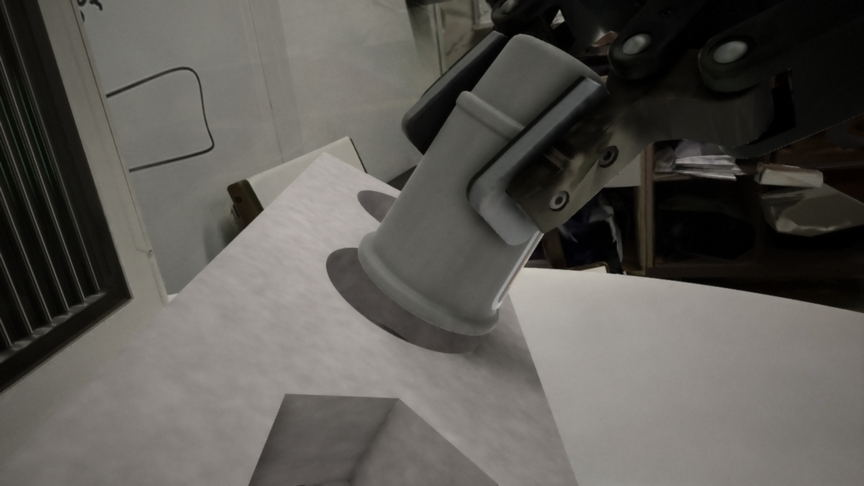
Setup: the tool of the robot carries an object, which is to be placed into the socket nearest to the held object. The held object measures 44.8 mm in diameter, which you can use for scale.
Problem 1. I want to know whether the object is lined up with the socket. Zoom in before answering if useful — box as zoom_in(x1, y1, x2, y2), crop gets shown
zoom_in(230, 0, 670, 440)
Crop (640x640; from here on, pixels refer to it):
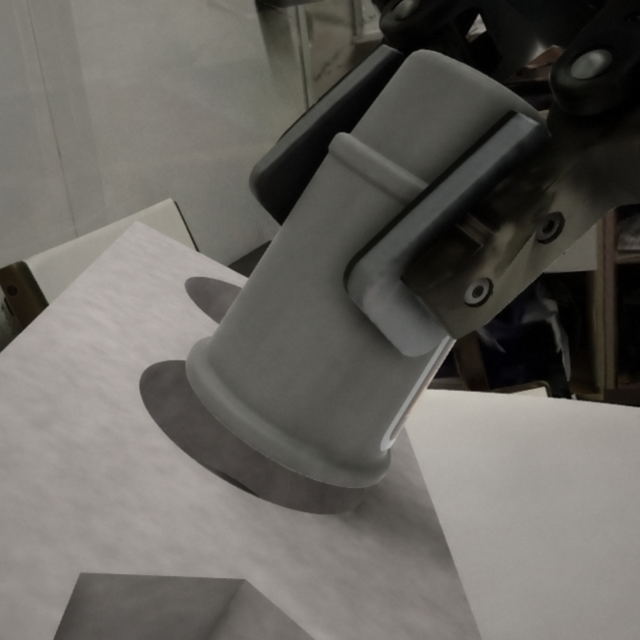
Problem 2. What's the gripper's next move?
Shift the object 4 mm left. Then guide it straight in.
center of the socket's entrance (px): (255, 430)
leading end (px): (285, 415)
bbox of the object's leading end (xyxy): [181, 351, 383, 491]
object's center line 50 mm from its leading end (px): (420, 190)
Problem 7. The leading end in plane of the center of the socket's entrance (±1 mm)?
no
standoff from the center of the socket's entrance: 5 mm
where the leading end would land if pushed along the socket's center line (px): (272, 437)
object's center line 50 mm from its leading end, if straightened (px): (418, 189)
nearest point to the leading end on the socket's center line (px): (268, 408)
